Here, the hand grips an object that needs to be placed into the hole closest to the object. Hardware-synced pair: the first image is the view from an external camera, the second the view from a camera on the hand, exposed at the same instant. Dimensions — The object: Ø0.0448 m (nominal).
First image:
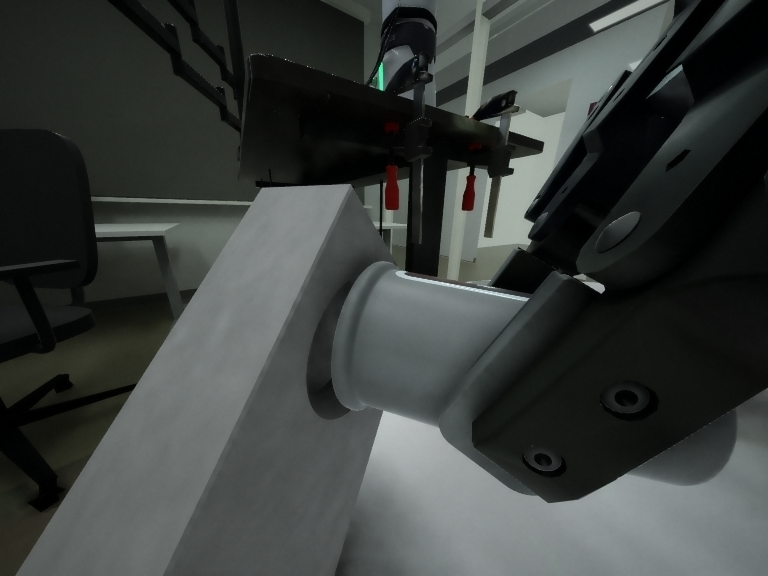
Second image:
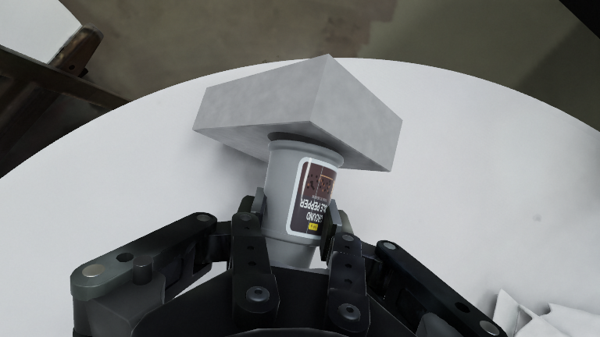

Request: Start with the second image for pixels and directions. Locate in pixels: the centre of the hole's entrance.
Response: (304, 146)
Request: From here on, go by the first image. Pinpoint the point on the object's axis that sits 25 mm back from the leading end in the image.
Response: (451, 352)
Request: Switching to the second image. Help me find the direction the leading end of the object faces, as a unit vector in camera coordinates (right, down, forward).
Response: [0.22, -0.96, 0.15]
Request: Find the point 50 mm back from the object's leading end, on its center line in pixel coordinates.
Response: (287, 236)
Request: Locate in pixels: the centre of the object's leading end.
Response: (306, 151)
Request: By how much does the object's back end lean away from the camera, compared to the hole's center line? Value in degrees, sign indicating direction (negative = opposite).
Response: 1
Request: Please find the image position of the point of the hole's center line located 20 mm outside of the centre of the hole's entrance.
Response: (295, 178)
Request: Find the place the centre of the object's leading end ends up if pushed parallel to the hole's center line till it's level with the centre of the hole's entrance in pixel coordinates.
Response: (307, 145)
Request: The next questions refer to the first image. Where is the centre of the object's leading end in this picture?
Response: (371, 331)
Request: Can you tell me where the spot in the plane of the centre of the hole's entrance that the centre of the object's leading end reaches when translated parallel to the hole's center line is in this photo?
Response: (362, 328)
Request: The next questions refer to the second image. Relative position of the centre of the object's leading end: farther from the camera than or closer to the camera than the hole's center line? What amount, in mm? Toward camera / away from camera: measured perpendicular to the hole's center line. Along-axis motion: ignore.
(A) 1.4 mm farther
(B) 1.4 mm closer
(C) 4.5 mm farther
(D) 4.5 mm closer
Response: D
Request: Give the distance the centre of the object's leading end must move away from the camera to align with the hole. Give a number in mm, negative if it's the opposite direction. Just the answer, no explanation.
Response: 4.5
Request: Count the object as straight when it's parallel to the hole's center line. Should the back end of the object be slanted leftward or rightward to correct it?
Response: It should be slanted leftward.
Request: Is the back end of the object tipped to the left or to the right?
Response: right
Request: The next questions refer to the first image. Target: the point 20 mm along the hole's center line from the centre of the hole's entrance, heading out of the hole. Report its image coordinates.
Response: (417, 361)
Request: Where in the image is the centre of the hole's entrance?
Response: (359, 343)
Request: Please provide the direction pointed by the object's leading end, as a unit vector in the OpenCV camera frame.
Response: [-0.91, -0.16, 0.38]
